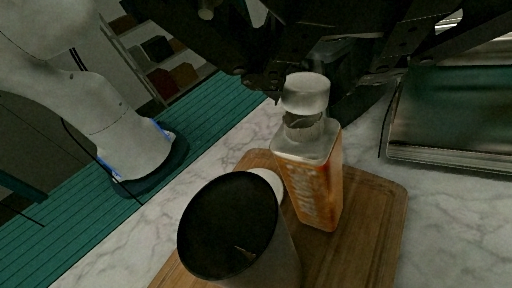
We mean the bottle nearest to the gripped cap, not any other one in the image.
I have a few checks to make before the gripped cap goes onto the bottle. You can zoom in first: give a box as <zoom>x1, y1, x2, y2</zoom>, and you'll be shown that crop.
<zoom>250, 70, 350, 170</zoom>
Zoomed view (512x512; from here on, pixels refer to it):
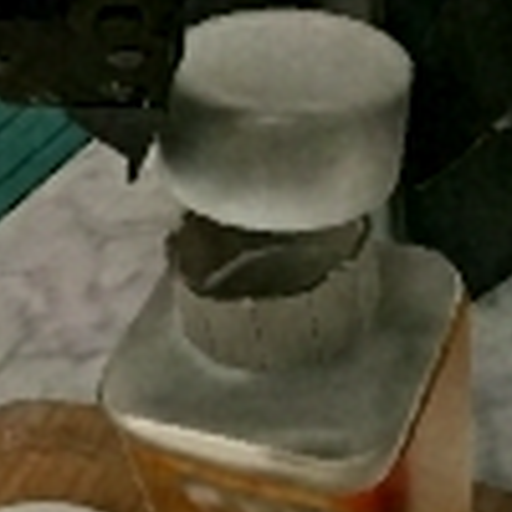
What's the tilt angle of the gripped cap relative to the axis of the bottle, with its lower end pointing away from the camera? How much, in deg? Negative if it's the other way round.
-3
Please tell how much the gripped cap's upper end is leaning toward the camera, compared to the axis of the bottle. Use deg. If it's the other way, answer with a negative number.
-3
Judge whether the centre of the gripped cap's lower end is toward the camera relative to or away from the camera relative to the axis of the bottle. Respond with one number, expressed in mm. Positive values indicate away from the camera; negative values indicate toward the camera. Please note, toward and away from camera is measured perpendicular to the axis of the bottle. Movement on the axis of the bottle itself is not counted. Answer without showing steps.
7
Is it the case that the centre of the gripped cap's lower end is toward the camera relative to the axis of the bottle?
No
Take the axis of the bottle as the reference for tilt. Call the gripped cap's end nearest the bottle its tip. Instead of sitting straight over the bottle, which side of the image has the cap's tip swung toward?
Left
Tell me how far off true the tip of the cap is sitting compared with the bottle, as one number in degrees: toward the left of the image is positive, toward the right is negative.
14°
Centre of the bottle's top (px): [264, 233]
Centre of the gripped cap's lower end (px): [274, 168]
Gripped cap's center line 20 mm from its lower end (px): [285, 62]
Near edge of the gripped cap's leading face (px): [290, 236]
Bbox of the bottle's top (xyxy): [165, 170, 371, 304]
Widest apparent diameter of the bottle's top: 209 px
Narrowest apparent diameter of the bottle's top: 126 px
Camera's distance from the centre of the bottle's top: 19.9 cm
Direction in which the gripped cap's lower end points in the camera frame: [0.06, 0.74, 0.67]
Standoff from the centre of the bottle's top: 9 mm
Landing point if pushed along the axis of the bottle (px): [281, 205]
